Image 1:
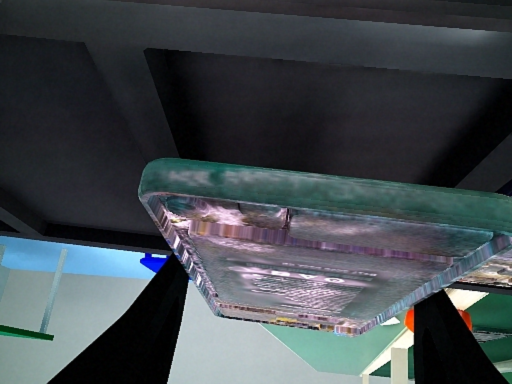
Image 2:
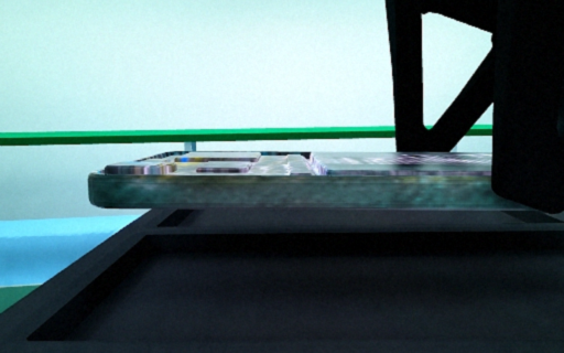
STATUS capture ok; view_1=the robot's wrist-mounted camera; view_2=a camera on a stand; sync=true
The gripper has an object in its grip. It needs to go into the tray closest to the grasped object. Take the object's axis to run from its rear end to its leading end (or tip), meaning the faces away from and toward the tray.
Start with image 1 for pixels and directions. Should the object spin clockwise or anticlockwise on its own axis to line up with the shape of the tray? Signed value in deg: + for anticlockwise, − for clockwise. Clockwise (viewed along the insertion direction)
-1
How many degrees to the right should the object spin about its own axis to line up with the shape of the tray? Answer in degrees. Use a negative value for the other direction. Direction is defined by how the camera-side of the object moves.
1
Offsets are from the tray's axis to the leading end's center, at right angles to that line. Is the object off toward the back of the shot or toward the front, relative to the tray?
Toward the front
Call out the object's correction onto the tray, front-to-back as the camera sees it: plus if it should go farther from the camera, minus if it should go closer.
+6 mm
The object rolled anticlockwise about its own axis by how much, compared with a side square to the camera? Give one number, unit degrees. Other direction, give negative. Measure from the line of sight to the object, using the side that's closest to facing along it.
-3
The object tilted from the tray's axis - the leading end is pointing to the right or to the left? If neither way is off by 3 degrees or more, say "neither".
neither
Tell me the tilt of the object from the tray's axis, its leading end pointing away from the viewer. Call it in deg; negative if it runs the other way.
1
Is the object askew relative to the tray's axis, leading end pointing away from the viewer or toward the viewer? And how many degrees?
away, 1 degree
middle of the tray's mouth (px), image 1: [304, 209]
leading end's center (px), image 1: [300, 274]
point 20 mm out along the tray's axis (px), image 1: [301, 260]
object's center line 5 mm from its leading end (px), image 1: [299, 288]
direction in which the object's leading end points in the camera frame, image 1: [0.13, -0.91, 0.39]
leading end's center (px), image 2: [411, 185]
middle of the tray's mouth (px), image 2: [390, 271]
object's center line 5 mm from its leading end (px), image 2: [412, 168]
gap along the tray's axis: 27 mm
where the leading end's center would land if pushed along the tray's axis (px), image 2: [409, 271]
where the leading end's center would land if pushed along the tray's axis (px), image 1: [305, 203]
